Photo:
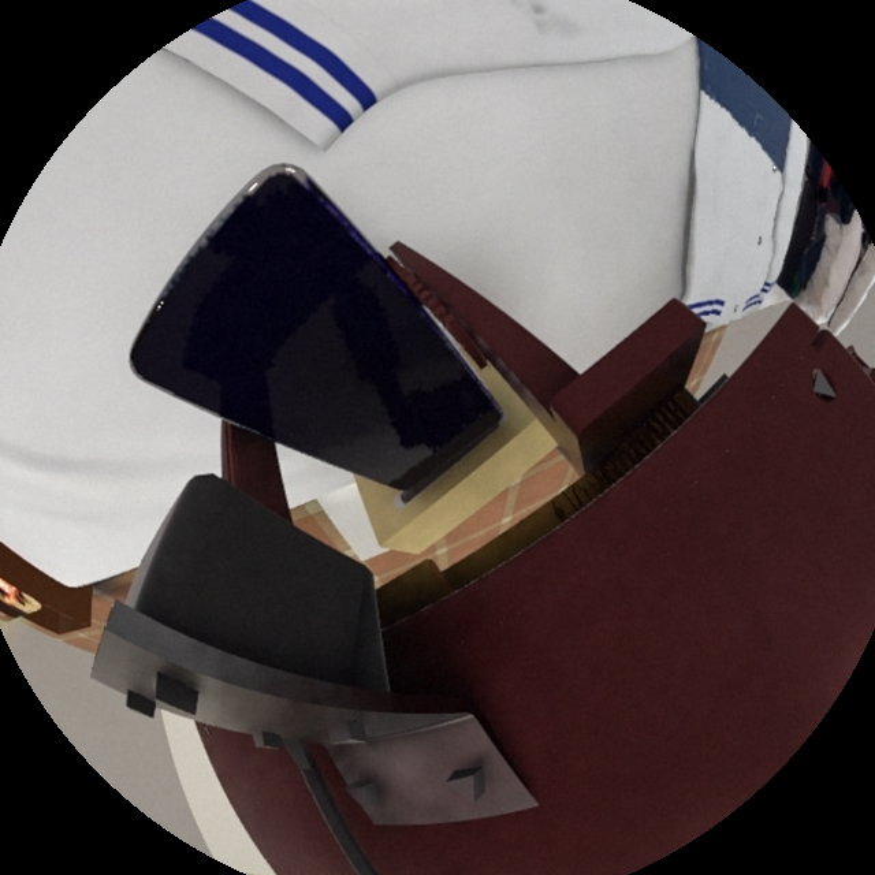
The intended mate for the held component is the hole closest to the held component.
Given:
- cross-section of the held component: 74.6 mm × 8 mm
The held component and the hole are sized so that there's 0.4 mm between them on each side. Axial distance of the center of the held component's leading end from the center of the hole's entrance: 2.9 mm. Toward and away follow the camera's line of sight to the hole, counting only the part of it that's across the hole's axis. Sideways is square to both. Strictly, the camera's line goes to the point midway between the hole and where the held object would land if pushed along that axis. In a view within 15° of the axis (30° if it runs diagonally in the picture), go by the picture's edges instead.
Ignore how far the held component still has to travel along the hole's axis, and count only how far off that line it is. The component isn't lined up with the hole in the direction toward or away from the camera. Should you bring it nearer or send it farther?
Farther
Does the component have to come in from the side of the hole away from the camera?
No
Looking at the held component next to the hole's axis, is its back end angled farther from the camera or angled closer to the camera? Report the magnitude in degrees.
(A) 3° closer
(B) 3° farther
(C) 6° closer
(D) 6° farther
C
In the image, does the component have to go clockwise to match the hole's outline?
No.
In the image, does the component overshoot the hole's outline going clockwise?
Yes.
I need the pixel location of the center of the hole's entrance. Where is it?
(447, 461)
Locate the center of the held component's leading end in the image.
(452, 453)
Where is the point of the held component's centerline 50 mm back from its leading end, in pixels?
(405, 420)
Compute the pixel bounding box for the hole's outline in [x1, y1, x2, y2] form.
[398, 414, 501, 506]
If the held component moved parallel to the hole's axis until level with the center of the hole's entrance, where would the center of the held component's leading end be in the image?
(455, 454)
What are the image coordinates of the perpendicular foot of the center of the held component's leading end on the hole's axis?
(445, 460)
